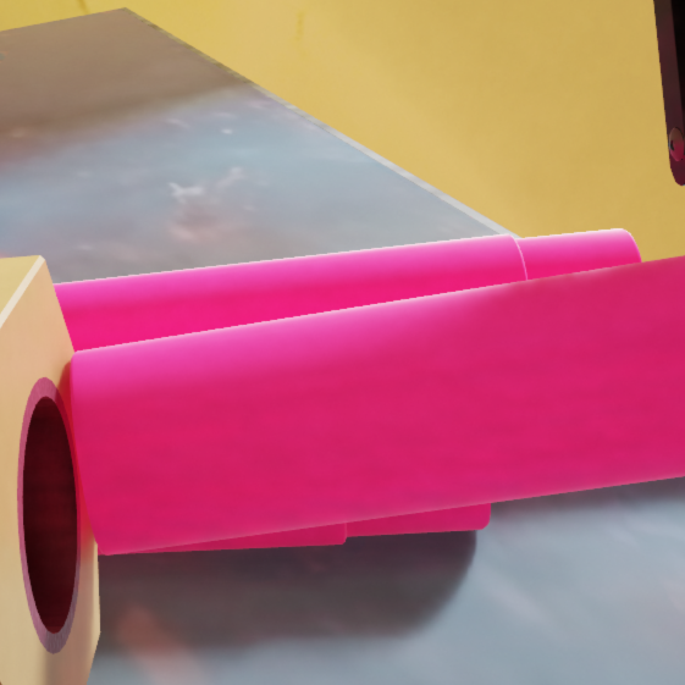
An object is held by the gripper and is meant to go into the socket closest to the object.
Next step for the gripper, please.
Swing the object's back end 6° toward the bottom of the picture and 5° to the near side, pivoting on its leading end. Shift the object 7.0 mm toward the bottom of the picture and 13.6 mm to the near side. Then push it straight in.
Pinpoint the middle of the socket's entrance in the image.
(52, 513)
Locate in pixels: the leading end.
(88, 453)
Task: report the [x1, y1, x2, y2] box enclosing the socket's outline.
[22, 395, 77, 632]
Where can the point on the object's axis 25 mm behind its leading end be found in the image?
(288, 423)
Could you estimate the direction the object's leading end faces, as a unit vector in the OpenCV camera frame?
[-0.98, 0.15, 0.12]
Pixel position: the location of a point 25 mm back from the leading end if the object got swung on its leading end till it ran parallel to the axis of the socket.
(290, 443)
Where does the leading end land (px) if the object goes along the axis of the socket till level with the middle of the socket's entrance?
(74, 453)
